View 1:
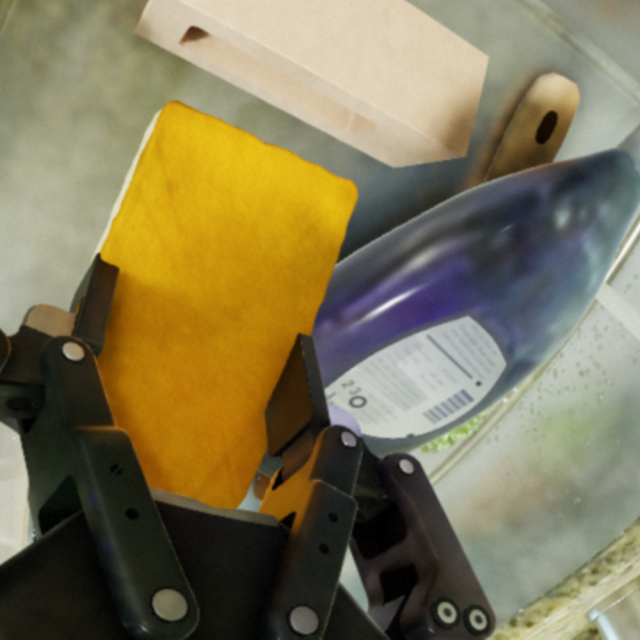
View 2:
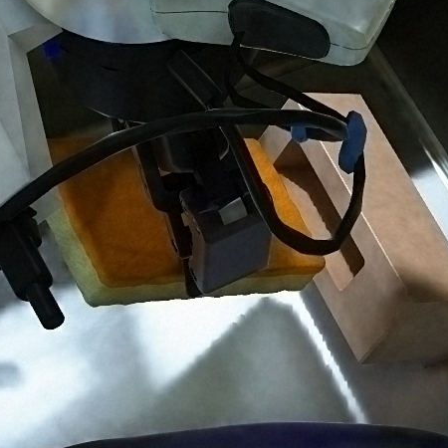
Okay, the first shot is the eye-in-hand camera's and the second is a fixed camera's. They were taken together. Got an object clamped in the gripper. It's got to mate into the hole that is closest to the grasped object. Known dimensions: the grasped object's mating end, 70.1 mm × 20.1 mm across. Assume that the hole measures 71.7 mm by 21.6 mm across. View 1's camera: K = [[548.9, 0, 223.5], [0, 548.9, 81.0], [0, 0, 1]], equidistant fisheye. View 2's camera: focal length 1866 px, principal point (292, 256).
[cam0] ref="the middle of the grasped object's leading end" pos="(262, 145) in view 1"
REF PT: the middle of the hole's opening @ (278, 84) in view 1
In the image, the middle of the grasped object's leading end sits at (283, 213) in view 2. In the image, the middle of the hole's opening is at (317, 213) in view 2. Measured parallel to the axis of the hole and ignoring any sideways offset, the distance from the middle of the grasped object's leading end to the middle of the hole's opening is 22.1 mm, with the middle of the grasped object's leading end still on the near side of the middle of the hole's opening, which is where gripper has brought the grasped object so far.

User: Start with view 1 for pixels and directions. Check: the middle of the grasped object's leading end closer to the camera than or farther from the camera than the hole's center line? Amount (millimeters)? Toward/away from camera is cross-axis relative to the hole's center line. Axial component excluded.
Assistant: Closer, 2.1 mm
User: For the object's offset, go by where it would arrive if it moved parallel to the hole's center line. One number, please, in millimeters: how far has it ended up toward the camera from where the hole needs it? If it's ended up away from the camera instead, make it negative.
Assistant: +2.1 mm
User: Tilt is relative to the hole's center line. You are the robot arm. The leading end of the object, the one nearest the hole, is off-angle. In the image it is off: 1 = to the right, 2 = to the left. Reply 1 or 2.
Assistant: 2
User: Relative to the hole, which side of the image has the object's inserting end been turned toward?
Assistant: Left
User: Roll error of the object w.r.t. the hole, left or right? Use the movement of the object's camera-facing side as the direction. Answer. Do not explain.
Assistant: Right
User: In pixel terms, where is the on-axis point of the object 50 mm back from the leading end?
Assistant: (205, 293)
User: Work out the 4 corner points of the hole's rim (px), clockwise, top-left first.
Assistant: (191, 23), (380, 125), (348, 134), (176, 43)
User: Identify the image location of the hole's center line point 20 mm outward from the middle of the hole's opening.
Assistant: (256, 137)
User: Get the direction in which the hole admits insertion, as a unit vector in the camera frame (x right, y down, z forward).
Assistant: [0.38, -0.86, 0.32]
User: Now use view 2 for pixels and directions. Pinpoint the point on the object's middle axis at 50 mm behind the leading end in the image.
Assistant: (193, 216)
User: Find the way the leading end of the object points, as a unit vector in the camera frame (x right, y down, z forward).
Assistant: [0.73, -0.04, 0.68]
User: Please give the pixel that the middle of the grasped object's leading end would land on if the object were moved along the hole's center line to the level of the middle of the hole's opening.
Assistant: (322, 212)
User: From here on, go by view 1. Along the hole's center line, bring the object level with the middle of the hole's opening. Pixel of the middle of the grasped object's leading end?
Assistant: (286, 85)
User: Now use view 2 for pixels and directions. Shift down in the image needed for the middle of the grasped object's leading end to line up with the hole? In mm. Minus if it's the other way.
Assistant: 0.3
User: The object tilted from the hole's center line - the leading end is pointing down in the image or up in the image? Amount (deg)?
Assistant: 0 degrees
